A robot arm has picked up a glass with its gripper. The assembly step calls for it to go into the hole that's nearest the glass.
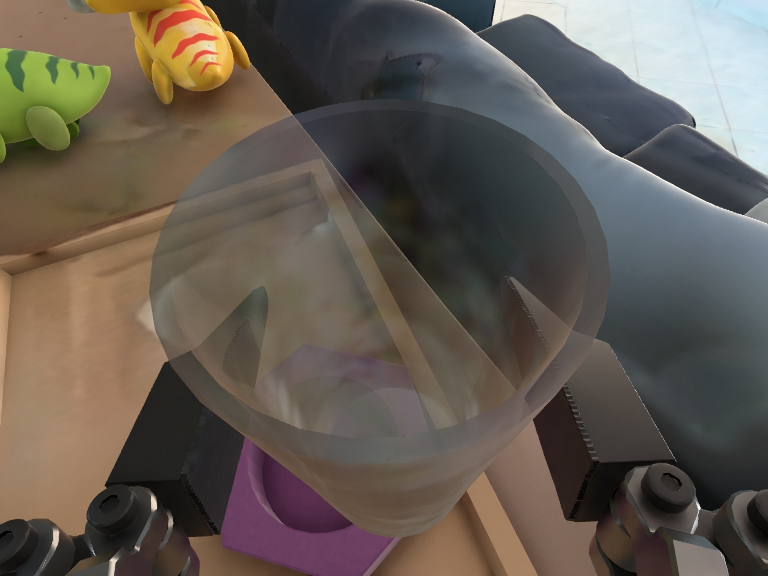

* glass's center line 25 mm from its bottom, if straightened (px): [393, 437]
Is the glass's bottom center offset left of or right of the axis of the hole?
right
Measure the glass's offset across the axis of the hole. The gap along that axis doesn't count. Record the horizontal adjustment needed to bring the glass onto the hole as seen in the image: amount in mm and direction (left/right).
27.2 mm left
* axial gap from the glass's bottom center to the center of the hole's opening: 3.0 mm
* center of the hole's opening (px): [324, 446]
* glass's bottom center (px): [394, 455]
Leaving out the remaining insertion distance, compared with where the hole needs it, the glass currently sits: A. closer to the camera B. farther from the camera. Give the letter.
A
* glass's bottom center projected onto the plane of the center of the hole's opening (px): [394, 457]
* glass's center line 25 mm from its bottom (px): [392, 438]
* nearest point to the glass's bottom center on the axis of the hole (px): [323, 444]
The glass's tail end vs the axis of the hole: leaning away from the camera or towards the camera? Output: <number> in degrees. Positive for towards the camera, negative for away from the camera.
1
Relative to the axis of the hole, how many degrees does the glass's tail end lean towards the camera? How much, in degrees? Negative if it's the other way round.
1
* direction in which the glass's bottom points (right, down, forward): [0.04, 0.56, 0.83]
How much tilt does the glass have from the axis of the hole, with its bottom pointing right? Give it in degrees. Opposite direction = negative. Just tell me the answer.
1
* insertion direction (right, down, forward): [0.03, 0.57, 0.82]
